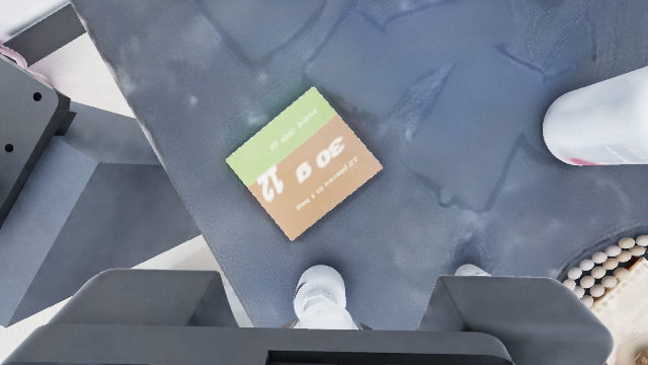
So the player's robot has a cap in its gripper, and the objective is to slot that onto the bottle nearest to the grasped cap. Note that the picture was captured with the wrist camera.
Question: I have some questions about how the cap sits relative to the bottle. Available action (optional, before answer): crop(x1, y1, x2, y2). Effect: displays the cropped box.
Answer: crop(270, 255, 380, 365)
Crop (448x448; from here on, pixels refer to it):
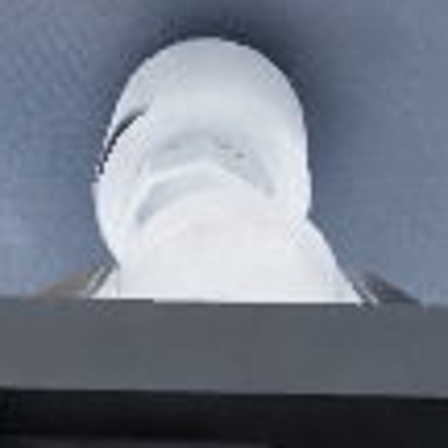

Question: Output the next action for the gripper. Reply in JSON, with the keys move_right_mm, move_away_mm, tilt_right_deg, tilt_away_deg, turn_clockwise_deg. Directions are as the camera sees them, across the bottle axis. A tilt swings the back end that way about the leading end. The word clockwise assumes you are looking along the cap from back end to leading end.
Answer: {"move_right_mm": -4.6, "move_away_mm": 4.1, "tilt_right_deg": 0, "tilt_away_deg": 2, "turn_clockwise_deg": 0}
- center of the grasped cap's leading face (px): x=229, y=298
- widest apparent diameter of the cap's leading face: 231 px
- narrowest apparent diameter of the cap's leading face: 225 px
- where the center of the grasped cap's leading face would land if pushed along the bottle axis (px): x=232, y=211
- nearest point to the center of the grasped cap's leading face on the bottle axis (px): x=188, y=329
